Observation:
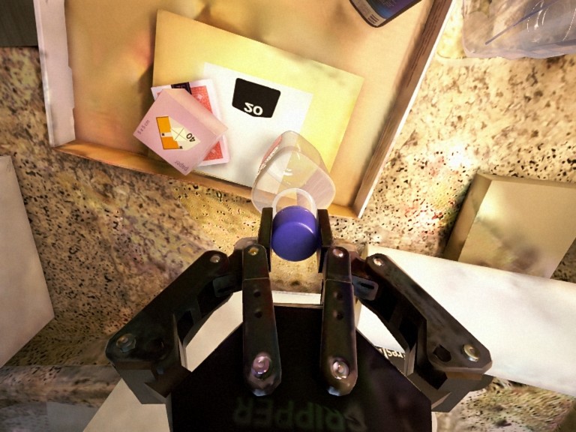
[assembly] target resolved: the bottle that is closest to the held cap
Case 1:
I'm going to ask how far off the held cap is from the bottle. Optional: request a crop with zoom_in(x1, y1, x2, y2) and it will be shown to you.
zoom_in(240, 170, 340, 270)
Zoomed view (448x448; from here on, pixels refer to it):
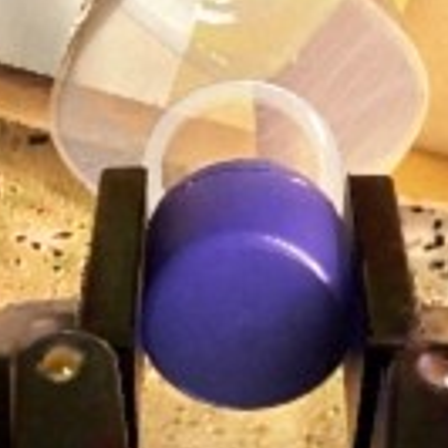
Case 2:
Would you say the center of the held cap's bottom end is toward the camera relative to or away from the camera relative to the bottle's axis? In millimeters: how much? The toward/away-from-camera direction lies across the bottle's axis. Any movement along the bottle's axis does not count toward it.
toward, 0.8 mm
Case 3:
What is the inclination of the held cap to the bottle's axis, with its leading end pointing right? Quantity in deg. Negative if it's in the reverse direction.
1
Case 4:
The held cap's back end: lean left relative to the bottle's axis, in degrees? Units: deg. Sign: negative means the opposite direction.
1
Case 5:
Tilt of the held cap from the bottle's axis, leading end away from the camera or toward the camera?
toward
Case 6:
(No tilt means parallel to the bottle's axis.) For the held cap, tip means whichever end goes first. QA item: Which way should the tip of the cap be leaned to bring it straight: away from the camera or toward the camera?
The tip should be leaned 4° away from the camera.
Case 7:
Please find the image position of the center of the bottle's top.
[242, 224]
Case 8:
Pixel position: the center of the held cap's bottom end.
[244, 244]
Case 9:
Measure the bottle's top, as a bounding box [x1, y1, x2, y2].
[168, 155, 317, 289]
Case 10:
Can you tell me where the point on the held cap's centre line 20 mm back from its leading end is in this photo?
[246, 323]
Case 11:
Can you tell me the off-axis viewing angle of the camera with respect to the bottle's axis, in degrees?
27 degrees
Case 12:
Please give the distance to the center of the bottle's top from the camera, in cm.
18.2 cm
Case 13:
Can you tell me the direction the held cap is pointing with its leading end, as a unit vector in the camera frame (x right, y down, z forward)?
[0.01, -0.49, 0.87]
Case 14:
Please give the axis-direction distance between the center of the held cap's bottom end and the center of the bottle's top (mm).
8.3 mm
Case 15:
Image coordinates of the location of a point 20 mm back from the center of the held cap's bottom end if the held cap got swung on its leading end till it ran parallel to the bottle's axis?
[247, 315]
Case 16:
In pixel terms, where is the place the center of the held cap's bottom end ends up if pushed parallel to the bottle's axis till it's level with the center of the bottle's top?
[243, 219]
